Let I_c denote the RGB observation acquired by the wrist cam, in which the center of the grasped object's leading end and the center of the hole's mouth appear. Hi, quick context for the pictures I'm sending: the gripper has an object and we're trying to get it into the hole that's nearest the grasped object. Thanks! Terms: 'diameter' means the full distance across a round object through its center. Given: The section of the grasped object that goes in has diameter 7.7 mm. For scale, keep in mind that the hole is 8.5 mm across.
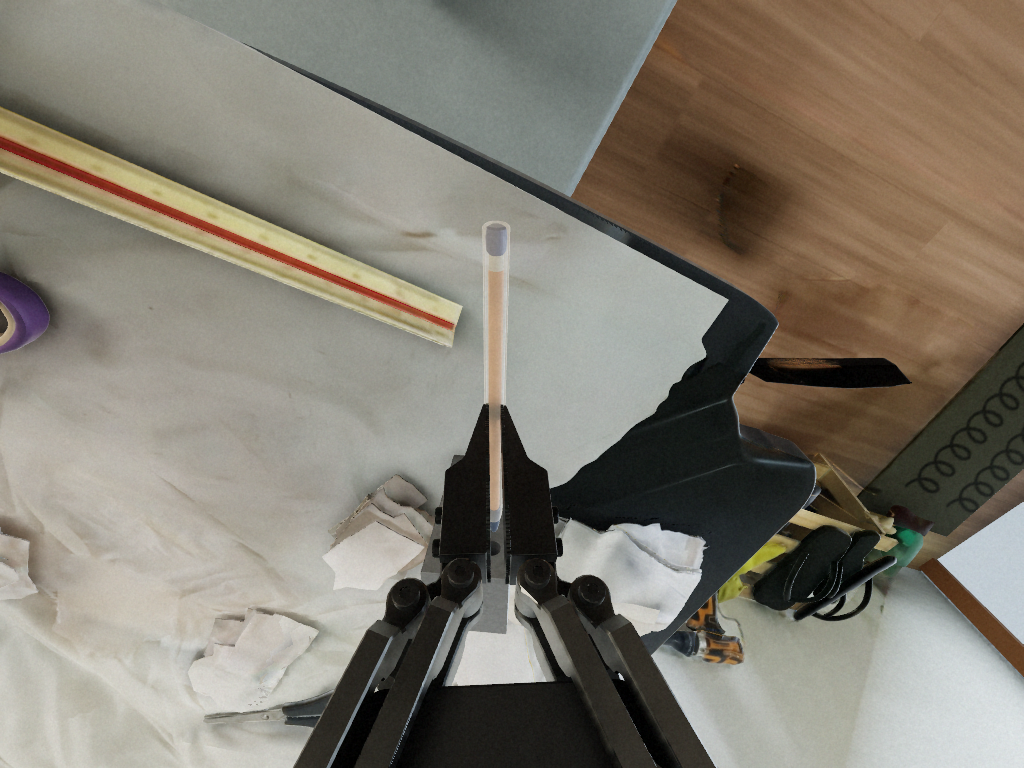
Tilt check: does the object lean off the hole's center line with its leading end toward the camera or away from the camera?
Away

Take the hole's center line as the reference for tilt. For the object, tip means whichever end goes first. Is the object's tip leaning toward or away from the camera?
It's leaning away from the camera.

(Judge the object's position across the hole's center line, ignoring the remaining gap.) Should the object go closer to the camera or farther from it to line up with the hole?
Farther

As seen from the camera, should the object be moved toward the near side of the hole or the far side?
far

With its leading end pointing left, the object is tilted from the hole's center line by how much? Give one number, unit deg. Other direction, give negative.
-0.2

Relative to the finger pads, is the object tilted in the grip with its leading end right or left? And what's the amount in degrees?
Left, 0.4 degrees

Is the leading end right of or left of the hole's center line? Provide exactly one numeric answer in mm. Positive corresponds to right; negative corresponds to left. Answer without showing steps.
0.6

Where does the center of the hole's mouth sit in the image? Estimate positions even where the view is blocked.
x=492, y=548

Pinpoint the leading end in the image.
x=493, y=531

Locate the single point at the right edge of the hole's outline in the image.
x=500, y=548

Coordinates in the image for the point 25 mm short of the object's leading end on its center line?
x=494, y=496

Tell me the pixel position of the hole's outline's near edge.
x=492, y=555

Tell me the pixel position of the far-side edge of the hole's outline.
x=492, y=541

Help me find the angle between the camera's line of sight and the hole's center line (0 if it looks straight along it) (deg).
37.6 degrees

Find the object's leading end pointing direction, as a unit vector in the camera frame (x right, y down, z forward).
[-0.03, 0.80, 0.60]

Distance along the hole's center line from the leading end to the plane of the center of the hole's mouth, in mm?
17.2 mm

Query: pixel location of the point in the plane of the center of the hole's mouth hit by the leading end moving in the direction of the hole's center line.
x=493, y=554
